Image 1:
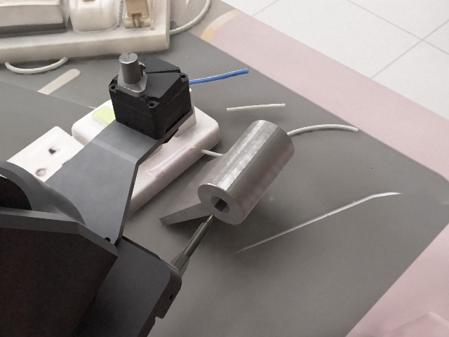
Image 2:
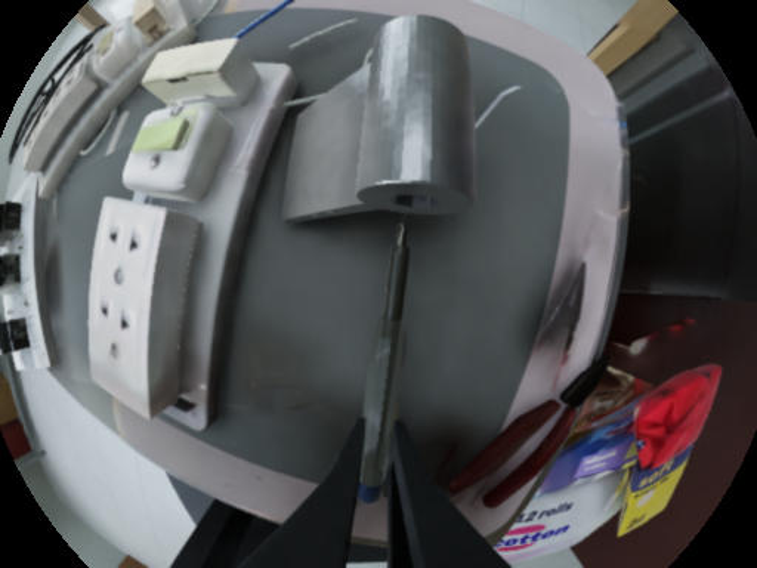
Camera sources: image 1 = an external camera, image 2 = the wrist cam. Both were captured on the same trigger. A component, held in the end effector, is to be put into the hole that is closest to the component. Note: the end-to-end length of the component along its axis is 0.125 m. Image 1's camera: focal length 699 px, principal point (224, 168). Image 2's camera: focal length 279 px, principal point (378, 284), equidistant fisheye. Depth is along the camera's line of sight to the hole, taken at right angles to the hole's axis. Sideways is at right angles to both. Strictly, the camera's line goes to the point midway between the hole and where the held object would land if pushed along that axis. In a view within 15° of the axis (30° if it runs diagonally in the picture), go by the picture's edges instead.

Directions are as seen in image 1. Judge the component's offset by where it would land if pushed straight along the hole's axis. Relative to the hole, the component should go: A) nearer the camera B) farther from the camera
A
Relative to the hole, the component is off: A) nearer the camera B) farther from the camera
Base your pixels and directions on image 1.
B
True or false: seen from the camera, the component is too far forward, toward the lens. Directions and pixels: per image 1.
False
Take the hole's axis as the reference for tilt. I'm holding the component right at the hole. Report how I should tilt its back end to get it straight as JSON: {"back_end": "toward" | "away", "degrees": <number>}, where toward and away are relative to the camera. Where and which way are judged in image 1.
{"back_end": "toward", "degrees": 10}
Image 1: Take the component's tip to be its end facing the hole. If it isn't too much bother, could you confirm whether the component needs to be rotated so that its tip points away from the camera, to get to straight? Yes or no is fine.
Yes
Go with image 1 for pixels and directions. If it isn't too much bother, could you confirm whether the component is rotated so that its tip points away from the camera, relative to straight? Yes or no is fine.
No
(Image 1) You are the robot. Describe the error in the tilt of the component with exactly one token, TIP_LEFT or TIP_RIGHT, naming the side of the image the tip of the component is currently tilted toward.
TIP_LEFT
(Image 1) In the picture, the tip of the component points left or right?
left
